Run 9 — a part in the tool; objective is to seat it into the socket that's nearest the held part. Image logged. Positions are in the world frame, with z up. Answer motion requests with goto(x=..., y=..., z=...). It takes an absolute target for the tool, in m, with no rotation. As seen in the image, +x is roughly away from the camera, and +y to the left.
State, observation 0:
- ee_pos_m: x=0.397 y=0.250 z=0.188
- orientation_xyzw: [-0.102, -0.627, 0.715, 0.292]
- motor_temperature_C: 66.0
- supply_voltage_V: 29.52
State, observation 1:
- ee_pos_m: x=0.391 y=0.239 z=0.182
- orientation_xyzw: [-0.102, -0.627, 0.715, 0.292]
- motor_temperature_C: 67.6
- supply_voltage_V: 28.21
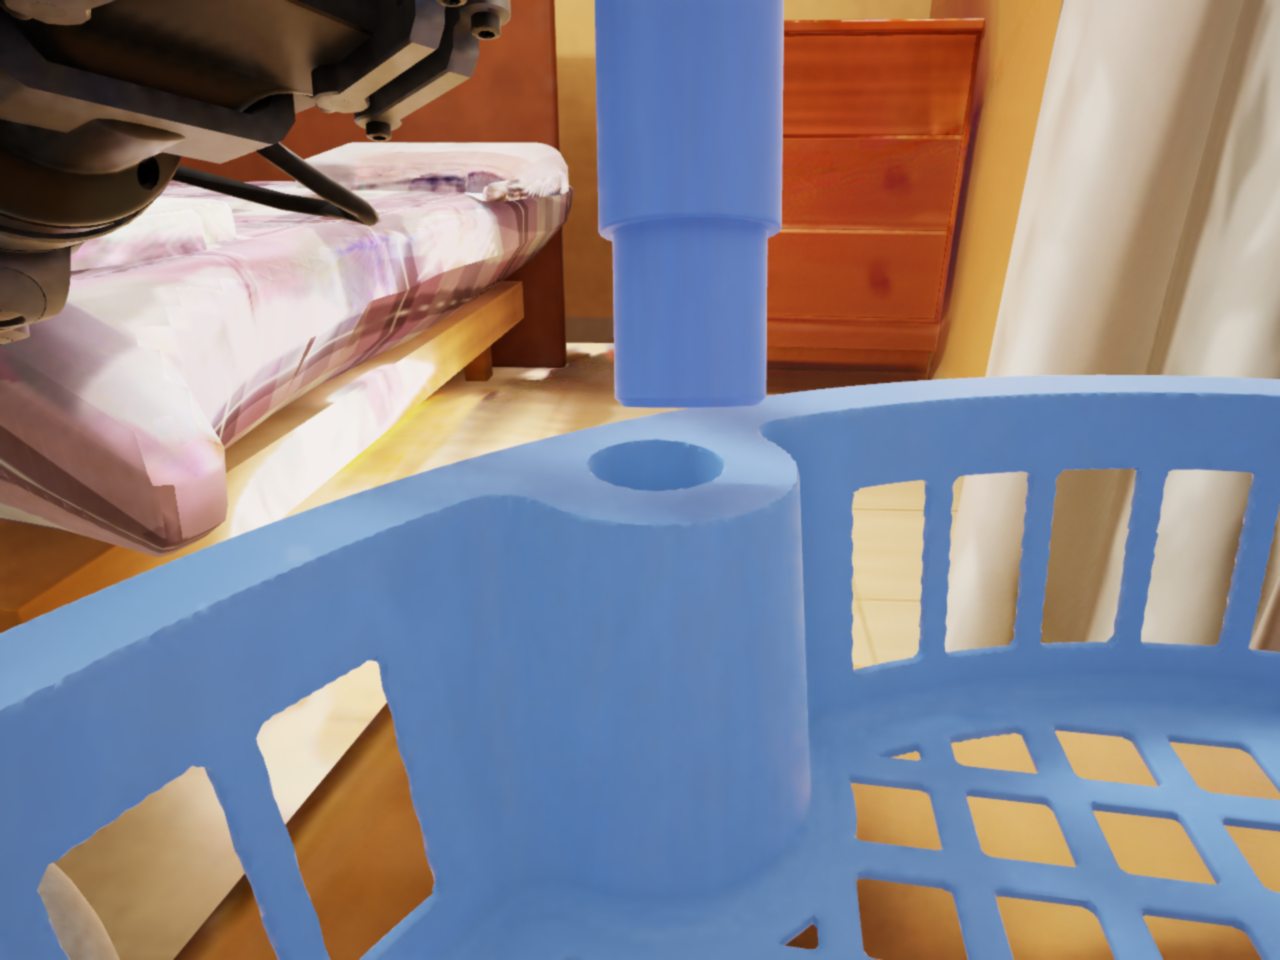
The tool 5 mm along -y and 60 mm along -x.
goto(x=0.331, y=0.234, z=0.182)

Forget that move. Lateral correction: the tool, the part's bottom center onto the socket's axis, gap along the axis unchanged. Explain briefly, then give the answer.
Now at x=0.391 y=0.239 z=0.182
Move by x=0.011 y=0.004 z=0.000
x: 0.391 + 0.011 = 0.402
y: 0.239 + 0.004 = 0.243
z: 0.182 + 0.000 = 0.182
Answer: goto(x=0.402, y=0.243, z=0.182)
